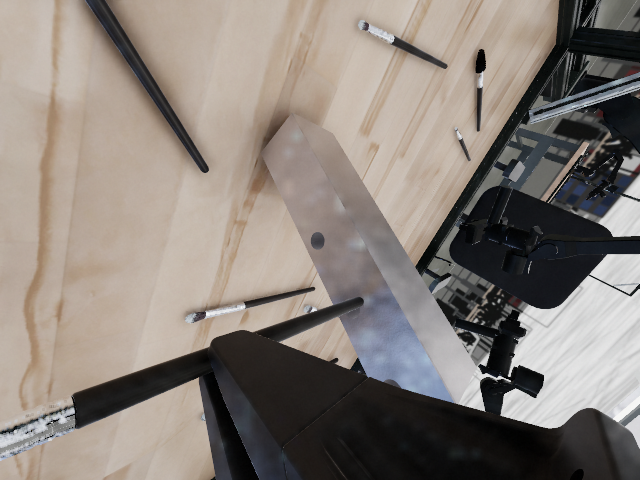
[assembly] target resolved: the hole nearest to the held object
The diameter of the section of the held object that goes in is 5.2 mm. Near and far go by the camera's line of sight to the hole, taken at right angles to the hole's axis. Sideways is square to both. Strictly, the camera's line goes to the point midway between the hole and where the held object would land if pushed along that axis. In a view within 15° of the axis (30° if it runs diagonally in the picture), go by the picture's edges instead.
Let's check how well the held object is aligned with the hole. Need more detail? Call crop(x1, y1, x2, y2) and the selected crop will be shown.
crop(320, 250, 420, 350)
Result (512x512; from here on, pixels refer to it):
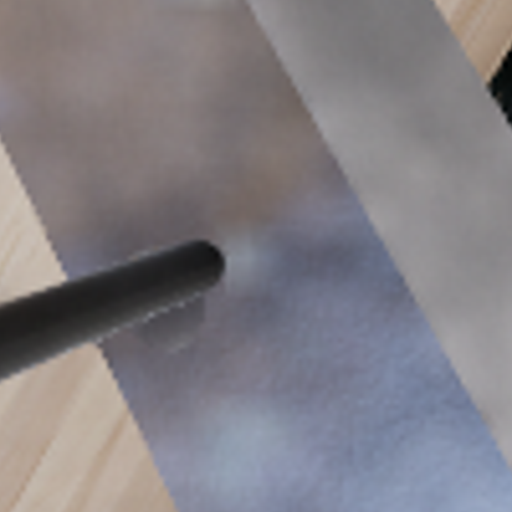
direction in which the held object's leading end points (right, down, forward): [0.62, -0.02, 0.78]
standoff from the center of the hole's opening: 0.30 cm
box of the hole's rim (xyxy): [117, 248, 203, 351]
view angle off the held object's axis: 33°
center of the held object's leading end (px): (211, 260)
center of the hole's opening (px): (159, 299)
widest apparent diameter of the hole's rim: 106 px
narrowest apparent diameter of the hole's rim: 83 px

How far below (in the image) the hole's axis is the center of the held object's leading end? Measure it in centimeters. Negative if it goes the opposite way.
-0.18

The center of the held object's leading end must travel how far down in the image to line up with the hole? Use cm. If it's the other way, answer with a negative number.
0.18
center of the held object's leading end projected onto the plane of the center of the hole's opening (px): (227, 254)

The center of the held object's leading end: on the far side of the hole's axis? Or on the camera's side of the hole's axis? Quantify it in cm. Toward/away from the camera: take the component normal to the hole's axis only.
camera's side, 0.93 cm

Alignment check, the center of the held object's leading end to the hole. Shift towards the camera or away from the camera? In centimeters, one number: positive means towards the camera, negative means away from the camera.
-0.93
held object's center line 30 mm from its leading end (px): (17, 336)
